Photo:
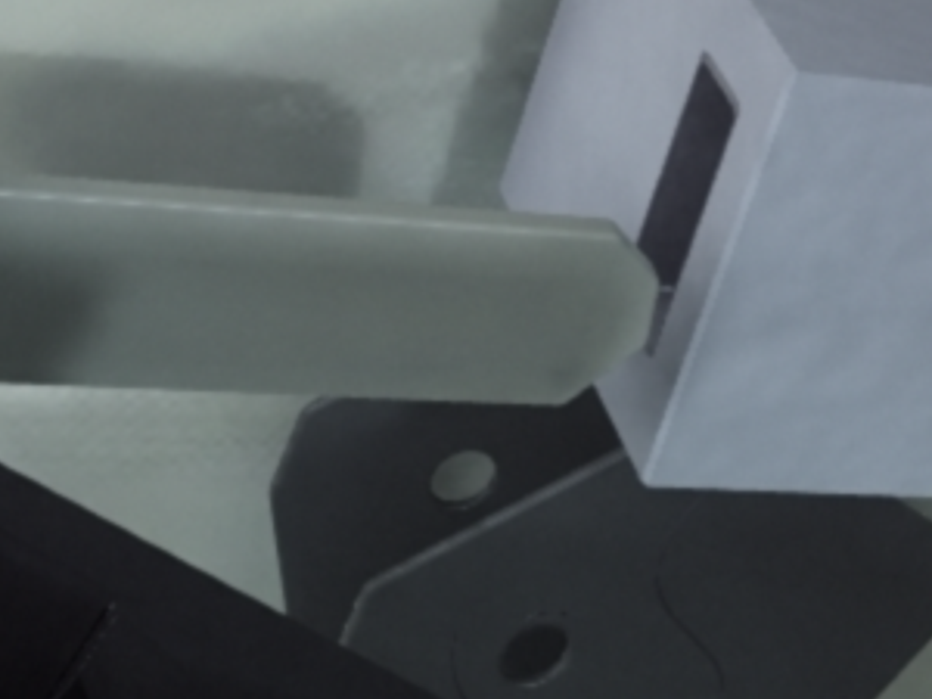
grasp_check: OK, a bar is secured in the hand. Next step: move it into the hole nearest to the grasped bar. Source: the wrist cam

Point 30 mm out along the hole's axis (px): (286, 170)
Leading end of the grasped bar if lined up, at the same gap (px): (606, 198)
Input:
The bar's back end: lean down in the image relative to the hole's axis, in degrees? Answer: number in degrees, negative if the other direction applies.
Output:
0
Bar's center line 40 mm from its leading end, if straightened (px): (82, 275)
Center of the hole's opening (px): (677, 204)
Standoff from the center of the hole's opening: 5.7 mm
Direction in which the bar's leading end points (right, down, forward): [0.85, 0.14, 0.50]
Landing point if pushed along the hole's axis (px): (725, 318)
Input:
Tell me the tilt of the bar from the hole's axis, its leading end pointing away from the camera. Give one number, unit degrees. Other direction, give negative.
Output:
2
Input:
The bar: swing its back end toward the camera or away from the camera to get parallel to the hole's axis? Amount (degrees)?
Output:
Away, 2°
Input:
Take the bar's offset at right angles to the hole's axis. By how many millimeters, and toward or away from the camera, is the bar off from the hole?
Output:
9.7 mm toward the camera.
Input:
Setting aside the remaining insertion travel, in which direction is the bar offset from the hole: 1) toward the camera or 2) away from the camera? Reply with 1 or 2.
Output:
1
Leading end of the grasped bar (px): (651, 313)
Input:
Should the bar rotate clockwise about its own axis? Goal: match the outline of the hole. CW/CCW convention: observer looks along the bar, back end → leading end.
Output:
No
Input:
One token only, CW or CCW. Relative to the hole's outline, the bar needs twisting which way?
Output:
CCW
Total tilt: 2°
